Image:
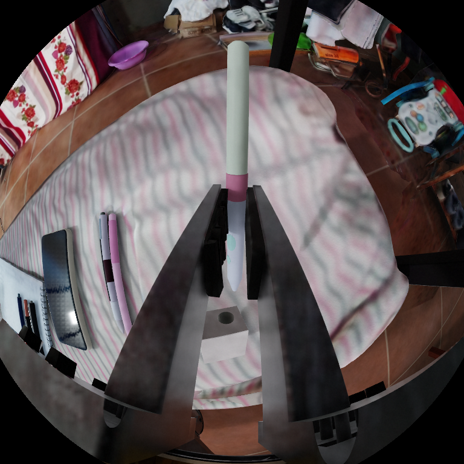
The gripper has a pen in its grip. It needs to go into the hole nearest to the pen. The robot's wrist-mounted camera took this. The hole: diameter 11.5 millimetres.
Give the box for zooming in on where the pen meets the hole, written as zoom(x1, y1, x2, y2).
zoom(180, 220, 290, 330)
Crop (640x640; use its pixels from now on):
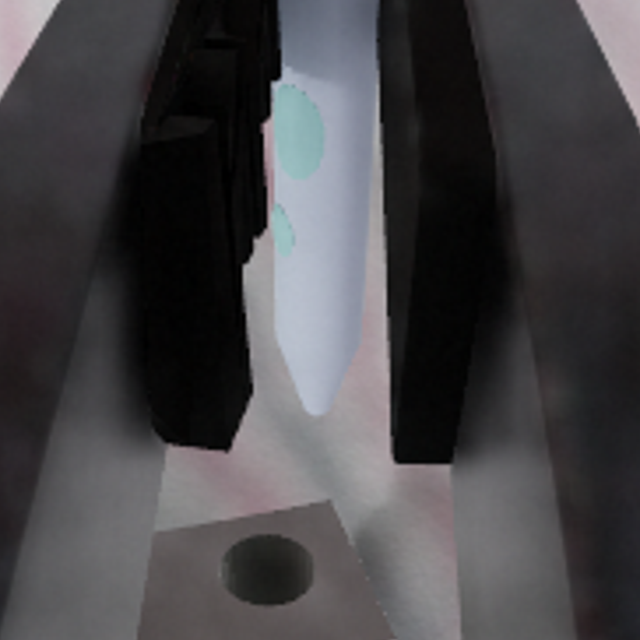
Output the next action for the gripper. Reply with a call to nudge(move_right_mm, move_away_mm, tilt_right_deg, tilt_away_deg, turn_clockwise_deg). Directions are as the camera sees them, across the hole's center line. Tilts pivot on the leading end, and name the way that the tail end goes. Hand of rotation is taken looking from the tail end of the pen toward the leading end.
nudge(-5.4, -5.9, 1, 9, 0)
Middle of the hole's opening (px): (267, 569)
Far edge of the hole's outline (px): (269, 534)
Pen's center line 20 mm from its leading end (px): (320, 276)
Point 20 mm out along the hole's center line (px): (267, 452)
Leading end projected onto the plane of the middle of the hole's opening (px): (312, 534)
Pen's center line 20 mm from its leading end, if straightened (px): (322, 257)
